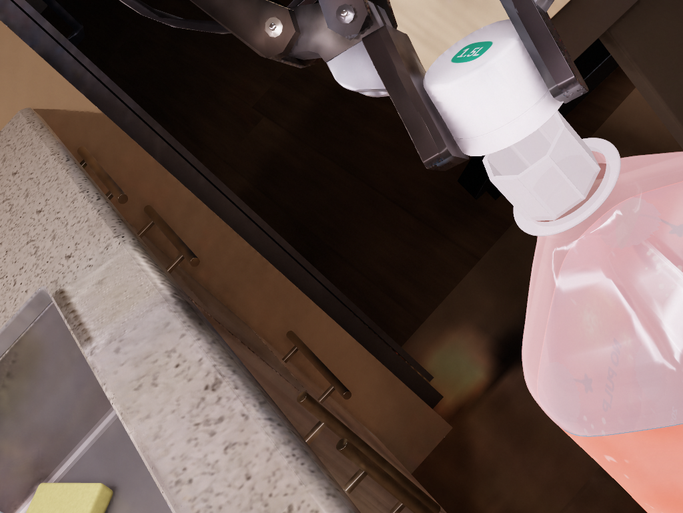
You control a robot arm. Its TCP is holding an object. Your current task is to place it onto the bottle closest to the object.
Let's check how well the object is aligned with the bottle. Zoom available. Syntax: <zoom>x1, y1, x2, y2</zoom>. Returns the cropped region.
<zoom>440, 30, 620, 210</zoom>
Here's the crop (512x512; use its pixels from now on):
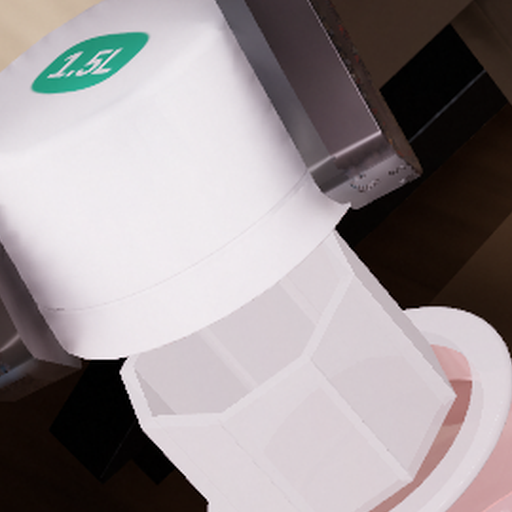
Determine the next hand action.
Swing the object's upper end 8° left and 9° toward the camera, pivoting on its bottom. Shift the object 2.4 mm left. Then guide it straight on.
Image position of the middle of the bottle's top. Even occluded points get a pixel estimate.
(234, 324)
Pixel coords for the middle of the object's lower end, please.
(208, 254)
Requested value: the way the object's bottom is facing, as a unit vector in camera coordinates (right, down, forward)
[0.54, 0.74, 0.39]
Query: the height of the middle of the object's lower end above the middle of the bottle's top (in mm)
7.4 mm
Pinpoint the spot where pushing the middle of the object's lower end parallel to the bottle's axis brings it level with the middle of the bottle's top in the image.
(253, 305)
